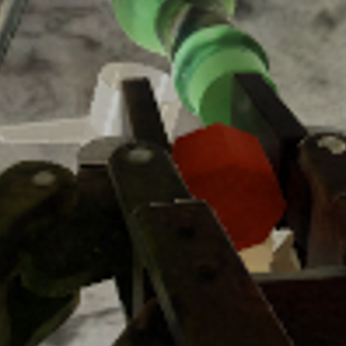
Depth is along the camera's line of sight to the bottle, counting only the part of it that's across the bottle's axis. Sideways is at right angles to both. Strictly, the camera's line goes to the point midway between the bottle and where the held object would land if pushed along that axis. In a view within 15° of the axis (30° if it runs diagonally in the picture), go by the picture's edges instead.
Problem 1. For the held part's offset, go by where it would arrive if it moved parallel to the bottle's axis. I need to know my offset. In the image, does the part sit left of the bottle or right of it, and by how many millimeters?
Left of it, 13 mm

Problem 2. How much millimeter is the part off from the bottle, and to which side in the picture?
13 mm to the left

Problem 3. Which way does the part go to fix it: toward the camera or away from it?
Away from the camera, 9 mm.
